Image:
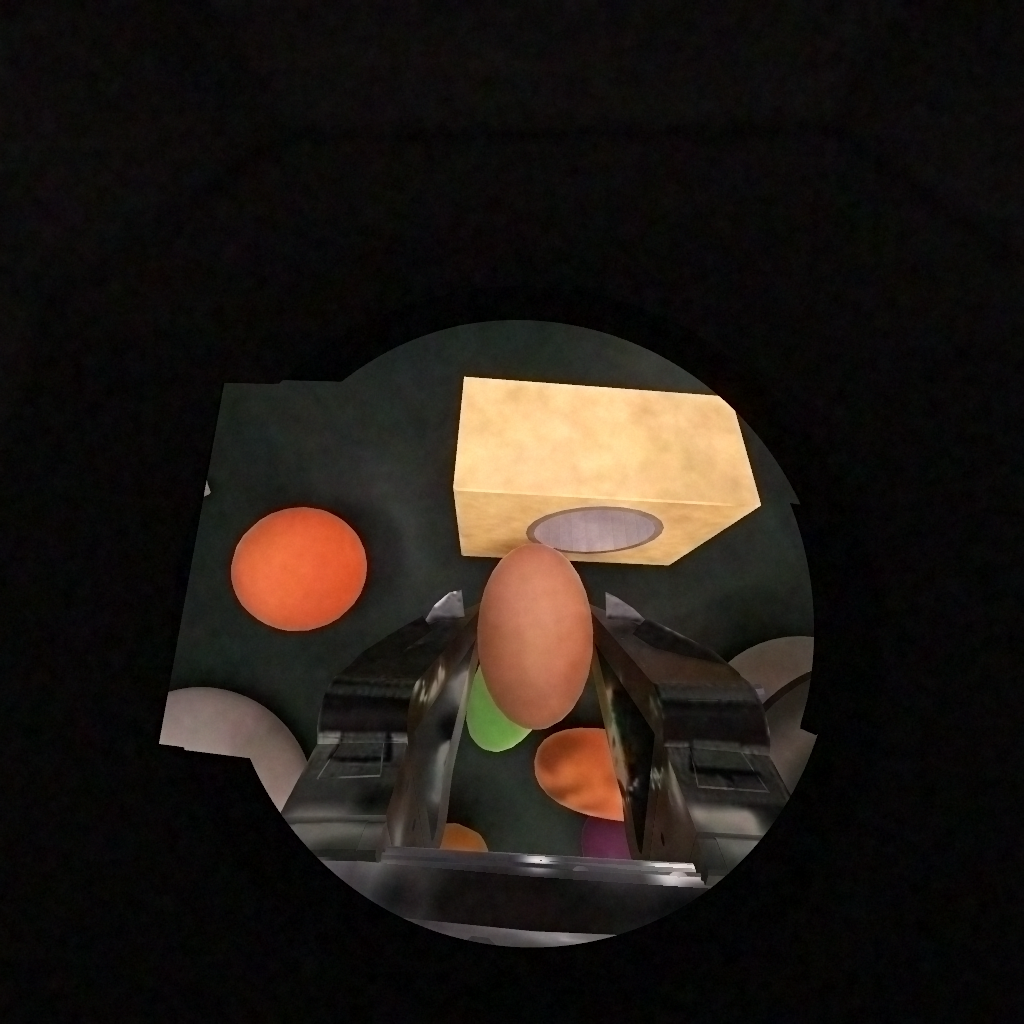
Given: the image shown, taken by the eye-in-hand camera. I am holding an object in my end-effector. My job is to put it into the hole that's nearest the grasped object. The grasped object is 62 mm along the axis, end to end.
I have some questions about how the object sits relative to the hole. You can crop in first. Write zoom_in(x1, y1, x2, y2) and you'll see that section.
zoom_in(360, 450, 710, 800)
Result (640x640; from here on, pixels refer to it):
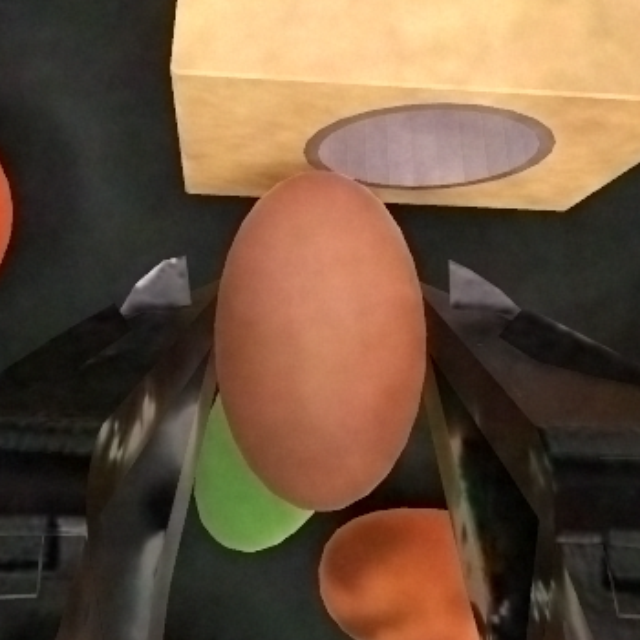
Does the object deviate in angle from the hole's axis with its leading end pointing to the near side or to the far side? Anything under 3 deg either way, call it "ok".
near side
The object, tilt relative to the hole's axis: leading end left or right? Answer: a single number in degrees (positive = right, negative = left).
0
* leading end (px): (319, 171)
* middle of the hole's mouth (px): (425, 152)
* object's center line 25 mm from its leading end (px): (320, 297)
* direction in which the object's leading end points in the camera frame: [0.01, -0.95, 0.30]
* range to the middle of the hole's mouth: 14.7 cm
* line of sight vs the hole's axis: 69 deg
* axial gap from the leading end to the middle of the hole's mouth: 3.8 mm
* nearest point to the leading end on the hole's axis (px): (427, 170)
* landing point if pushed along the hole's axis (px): (319, 154)
